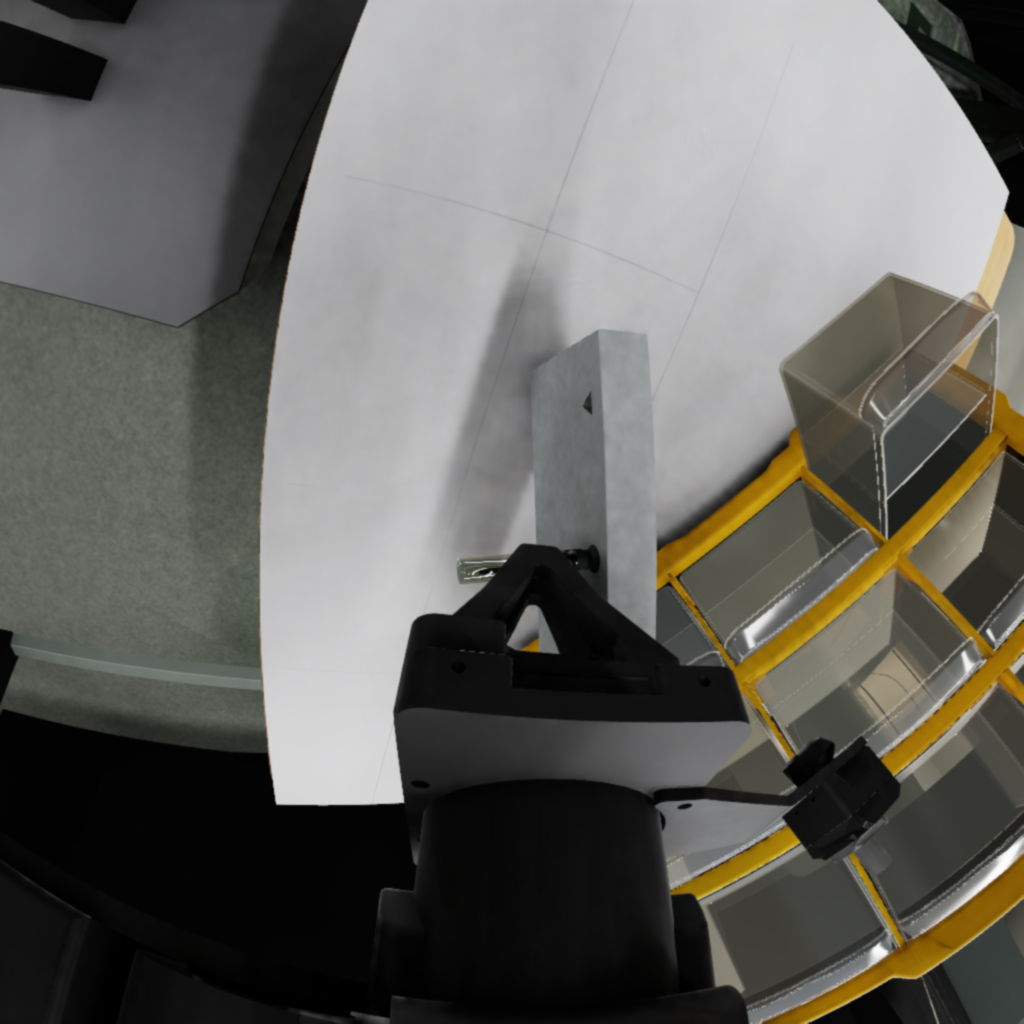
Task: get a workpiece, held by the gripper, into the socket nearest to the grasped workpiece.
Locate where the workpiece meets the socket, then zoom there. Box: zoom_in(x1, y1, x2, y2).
zoom_in(550, 520, 650, 620)
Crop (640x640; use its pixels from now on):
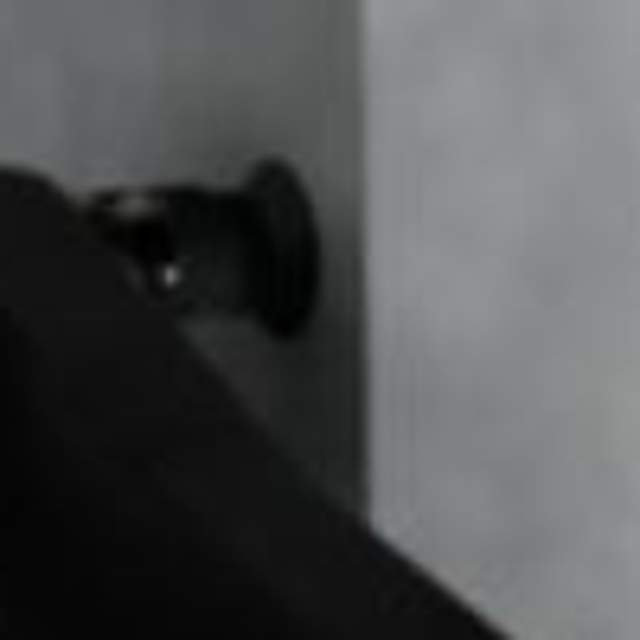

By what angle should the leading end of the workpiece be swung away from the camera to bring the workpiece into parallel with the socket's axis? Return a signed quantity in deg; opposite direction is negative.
1

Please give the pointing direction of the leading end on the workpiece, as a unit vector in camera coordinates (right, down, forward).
[0.96, -0.06, 0.27]

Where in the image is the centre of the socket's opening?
(278, 249)

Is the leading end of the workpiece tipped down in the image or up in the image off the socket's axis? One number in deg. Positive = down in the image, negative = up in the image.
0

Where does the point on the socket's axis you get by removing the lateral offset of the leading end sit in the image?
(269, 250)

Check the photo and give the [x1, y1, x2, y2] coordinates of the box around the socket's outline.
[237, 157, 320, 341]

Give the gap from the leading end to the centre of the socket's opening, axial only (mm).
0.6

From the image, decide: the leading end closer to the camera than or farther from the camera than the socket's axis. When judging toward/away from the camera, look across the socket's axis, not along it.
farther

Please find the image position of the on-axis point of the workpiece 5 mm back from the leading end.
(175, 260)

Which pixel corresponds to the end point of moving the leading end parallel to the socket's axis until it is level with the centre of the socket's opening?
(260, 252)

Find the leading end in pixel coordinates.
(252, 253)

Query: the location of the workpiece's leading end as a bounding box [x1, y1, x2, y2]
[225, 187, 279, 318]
